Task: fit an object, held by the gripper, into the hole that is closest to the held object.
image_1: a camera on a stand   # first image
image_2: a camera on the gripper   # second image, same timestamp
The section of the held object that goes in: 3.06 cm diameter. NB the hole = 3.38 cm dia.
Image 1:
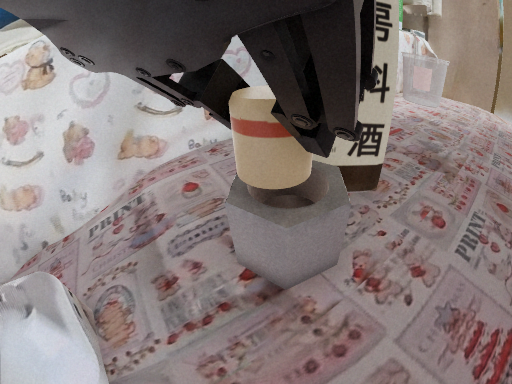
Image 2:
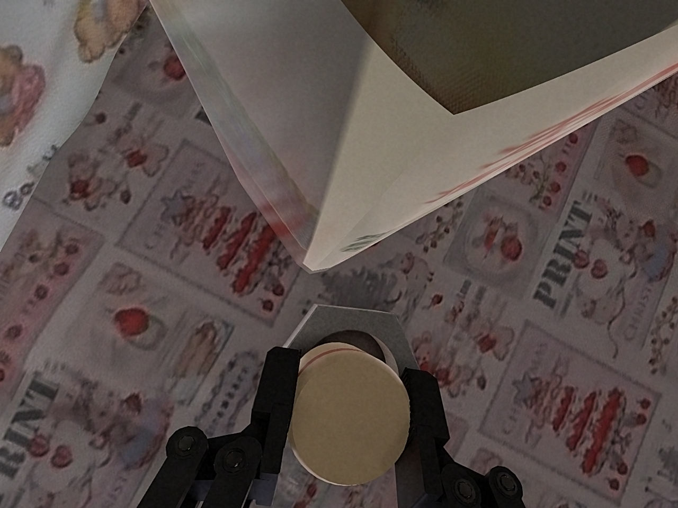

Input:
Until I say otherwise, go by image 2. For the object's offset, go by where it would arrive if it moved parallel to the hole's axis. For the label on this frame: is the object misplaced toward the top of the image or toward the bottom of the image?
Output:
Bottom

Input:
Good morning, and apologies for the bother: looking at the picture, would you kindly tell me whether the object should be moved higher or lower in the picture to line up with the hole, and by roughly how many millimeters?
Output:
Higher, by 1.5 mm

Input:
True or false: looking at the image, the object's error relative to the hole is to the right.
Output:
False
